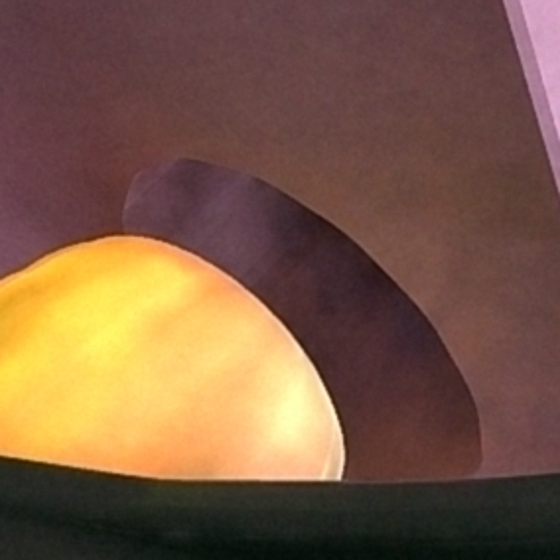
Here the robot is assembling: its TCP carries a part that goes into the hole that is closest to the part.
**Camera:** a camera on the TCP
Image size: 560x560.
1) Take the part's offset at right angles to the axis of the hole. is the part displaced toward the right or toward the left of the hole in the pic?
toward the left
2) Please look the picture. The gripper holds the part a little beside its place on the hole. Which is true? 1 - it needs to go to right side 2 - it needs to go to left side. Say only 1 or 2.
1
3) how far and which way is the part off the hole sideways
3 mm left
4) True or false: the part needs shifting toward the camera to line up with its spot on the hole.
False
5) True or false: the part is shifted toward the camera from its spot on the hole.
True
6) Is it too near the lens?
Yes
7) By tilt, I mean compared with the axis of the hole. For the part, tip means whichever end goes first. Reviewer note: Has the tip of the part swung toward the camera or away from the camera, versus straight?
The tip has swung 13° toward the camera.
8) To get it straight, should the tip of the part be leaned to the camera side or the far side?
Lean it 13° to the far side.
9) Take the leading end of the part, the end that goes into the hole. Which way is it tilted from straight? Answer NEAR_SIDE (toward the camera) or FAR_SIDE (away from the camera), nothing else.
NEAR_SIDE
